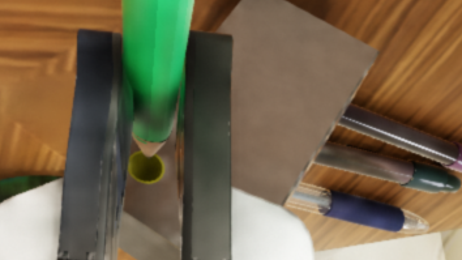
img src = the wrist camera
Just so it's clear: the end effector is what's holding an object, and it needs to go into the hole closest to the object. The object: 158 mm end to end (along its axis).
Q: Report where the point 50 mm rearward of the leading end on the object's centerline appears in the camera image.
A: [154, 66]
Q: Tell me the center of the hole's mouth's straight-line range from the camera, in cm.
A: 15.4 cm
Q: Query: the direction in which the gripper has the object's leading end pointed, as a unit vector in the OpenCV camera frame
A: [-0.04, 0.34, 0.94]
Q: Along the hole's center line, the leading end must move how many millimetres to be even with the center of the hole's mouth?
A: 2 mm
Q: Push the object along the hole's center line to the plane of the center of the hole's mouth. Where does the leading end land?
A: [147, 162]
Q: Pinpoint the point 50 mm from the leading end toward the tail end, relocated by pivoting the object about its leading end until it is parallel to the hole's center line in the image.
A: [163, 15]
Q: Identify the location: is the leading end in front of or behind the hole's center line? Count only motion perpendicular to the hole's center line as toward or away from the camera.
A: Behind
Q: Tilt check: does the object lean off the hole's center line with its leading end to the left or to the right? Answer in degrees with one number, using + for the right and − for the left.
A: 1
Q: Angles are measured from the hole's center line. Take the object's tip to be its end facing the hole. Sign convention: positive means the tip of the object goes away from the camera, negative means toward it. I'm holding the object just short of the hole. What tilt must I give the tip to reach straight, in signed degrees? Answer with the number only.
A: -11
